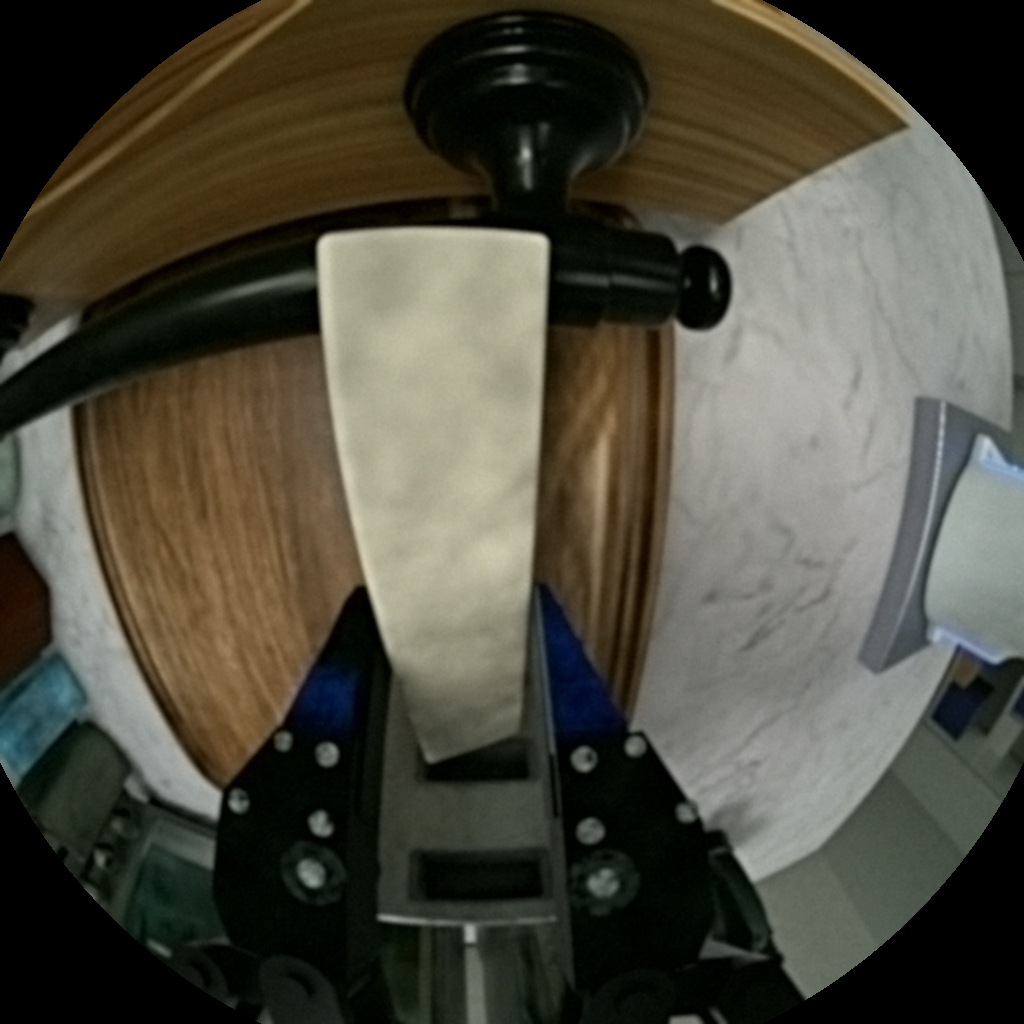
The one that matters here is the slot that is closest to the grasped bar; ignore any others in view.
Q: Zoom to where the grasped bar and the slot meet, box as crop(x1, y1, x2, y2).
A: crop(180, 270, 720, 810)
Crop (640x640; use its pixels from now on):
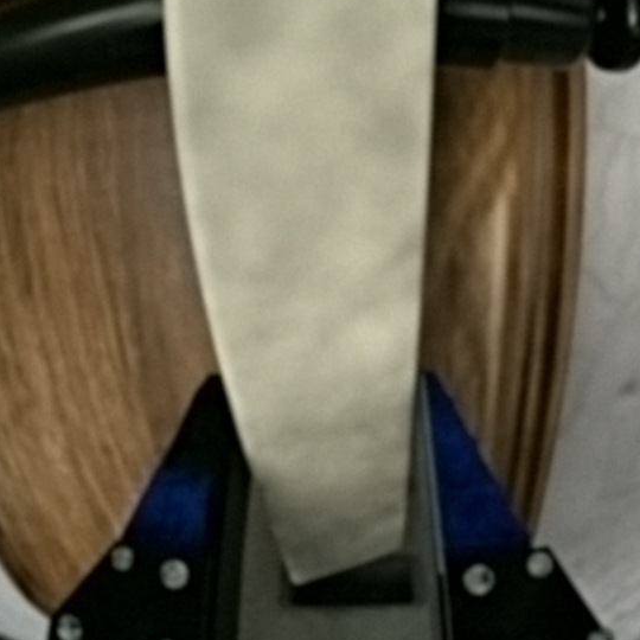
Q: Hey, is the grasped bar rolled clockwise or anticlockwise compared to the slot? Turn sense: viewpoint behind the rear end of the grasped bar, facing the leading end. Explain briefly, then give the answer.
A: Across its leading end, its midline runs from (288, 568) to (394, 531)
Matched to the slot, that would run from (285, 550) to (400, 548)
So it's rolled about 21° anticlockwise
So: Anticlockwise
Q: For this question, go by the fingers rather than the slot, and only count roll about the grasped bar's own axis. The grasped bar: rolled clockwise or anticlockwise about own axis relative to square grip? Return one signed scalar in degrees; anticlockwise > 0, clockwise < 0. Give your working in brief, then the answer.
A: Across its leading end, its midline runs from (288, 568) to (394, 531)
Square in the fingers, that would run from (285, 549) to (400, 549)
So it's rolled about 22° anticlockwise
So: 22
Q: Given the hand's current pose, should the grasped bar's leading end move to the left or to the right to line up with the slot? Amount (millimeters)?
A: 1.0 mm right
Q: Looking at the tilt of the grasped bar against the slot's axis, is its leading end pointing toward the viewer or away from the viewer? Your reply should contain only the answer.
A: Away
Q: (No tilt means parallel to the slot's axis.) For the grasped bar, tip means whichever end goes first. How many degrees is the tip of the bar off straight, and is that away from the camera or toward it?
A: 4°, away from the camera
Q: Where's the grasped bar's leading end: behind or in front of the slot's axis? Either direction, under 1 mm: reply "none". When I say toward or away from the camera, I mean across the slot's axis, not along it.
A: Behind
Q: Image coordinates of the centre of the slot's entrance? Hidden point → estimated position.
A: (351, 582)
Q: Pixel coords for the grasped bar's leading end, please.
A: (342, 550)
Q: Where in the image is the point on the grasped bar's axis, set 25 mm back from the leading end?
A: (335, 502)
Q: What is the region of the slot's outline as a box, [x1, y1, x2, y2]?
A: [287, 557, 416, 605]
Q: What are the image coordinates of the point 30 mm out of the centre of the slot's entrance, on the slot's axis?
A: (342, 523)
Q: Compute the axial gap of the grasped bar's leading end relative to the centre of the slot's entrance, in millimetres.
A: 7.1
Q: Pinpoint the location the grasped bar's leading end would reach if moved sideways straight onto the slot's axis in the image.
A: (349, 570)
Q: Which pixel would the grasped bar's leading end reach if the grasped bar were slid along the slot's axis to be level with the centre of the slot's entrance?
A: (344, 563)
